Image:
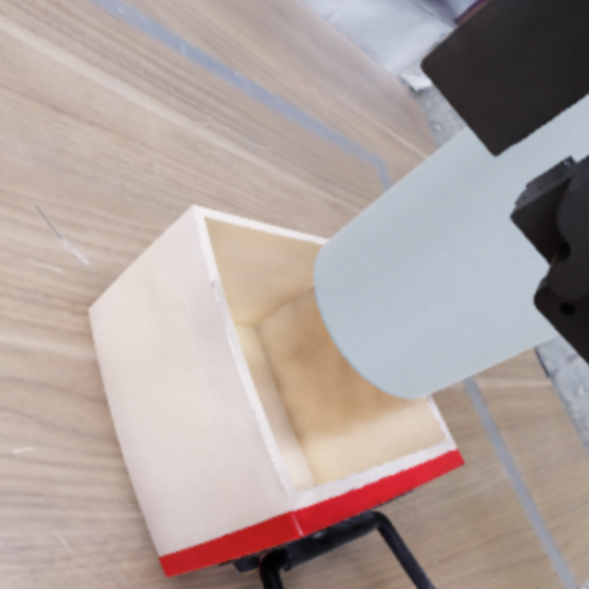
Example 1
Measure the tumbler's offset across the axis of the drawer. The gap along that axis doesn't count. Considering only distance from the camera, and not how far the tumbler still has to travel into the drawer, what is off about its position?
It is too far from the camera

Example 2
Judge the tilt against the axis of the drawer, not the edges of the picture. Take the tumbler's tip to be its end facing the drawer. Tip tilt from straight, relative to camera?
4° away from the camera.
